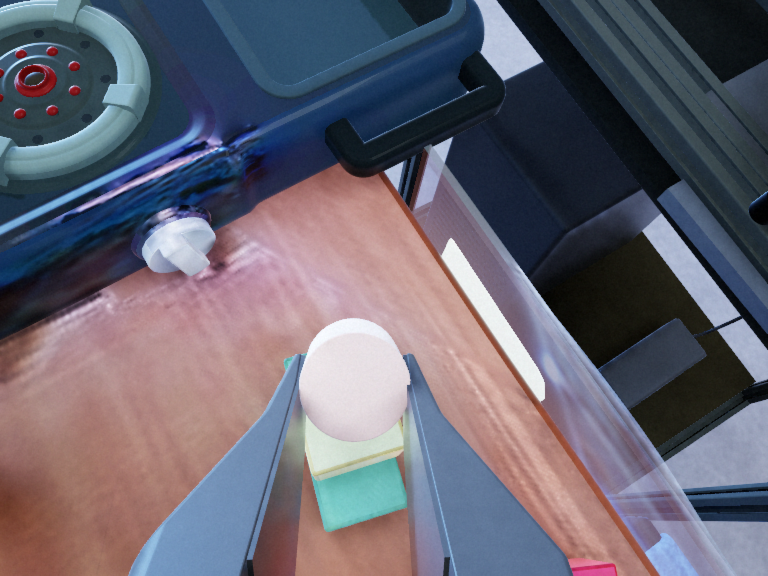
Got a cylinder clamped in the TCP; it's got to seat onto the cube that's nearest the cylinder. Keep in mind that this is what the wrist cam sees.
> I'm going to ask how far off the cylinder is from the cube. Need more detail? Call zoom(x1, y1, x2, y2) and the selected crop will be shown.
zoom(120, 256, 440, 576)
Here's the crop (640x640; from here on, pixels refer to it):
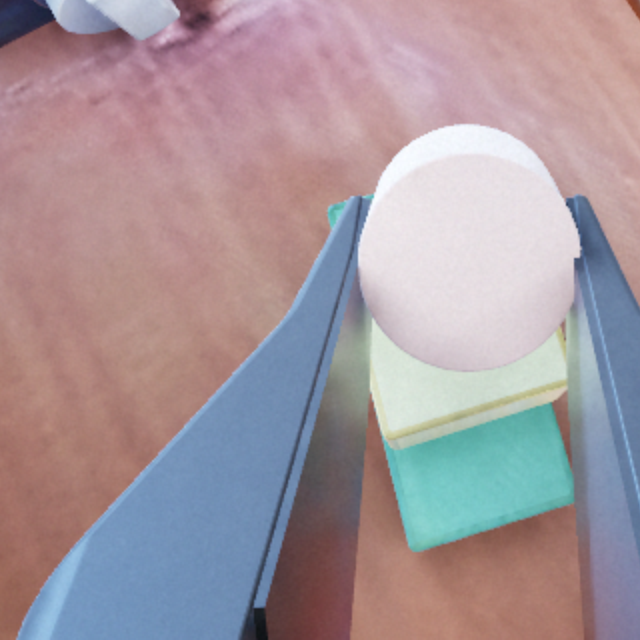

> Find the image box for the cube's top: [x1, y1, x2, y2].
[334, 204, 580, 445]

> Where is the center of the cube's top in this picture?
[456, 320]

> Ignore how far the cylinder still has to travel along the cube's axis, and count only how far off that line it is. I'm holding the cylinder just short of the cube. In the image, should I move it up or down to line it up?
down

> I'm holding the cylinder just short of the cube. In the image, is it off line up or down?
up

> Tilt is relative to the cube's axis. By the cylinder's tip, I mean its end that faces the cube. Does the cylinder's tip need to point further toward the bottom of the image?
Yes

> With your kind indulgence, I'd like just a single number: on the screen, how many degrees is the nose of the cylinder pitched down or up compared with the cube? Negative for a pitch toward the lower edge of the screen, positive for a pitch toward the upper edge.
+24°

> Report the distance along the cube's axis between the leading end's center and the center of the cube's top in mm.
Hard to tell when looking along the axis: probably 0 to 17 mm. A side view would help.

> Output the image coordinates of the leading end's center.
[466, 218]

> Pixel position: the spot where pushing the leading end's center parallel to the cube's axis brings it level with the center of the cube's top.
[464, 233]

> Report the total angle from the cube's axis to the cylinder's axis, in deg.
24 degrees
